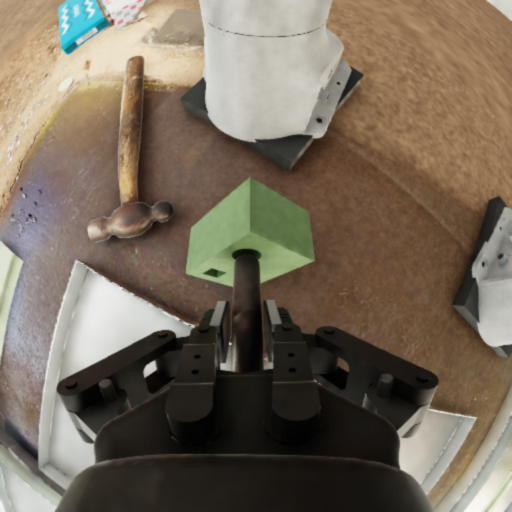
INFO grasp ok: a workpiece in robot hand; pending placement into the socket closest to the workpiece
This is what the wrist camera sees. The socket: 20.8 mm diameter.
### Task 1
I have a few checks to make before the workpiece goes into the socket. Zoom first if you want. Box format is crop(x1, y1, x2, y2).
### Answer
crop(190, 230, 310, 350)
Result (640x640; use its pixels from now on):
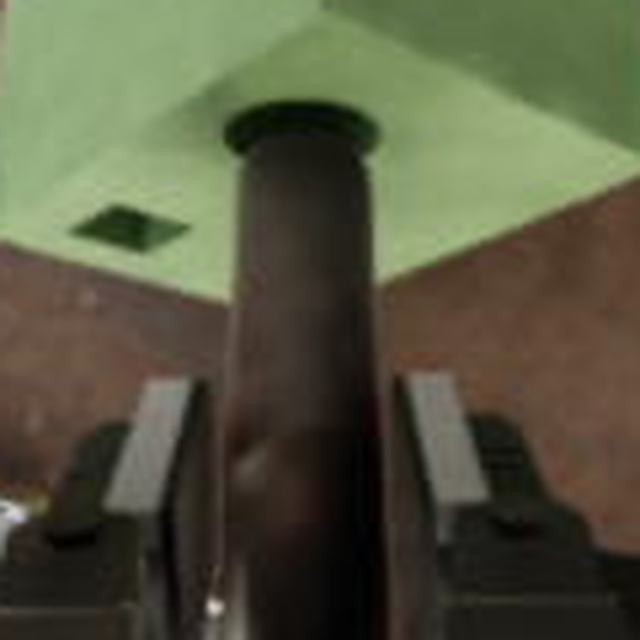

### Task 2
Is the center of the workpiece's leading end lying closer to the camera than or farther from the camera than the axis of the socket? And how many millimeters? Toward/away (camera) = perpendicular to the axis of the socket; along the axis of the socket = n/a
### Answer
3.4 mm farther

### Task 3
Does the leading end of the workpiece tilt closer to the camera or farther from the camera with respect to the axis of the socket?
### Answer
Farther

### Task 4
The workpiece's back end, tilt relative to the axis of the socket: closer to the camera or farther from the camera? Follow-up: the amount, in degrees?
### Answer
11.7° closer

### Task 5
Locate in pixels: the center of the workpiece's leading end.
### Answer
(303, 164)

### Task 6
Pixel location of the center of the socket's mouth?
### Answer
(301, 136)

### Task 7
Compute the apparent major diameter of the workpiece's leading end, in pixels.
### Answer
124

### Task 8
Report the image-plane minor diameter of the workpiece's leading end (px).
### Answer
74

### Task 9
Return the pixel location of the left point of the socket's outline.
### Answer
(221, 136)

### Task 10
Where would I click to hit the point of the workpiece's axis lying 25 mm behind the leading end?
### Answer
(303, 327)

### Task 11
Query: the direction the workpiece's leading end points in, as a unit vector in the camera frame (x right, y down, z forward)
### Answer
[-0.02, -0.79, 0.62]

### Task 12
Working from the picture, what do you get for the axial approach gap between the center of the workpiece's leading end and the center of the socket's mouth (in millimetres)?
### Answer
2.5

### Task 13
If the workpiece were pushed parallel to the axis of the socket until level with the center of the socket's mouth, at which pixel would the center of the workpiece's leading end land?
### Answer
(303, 148)
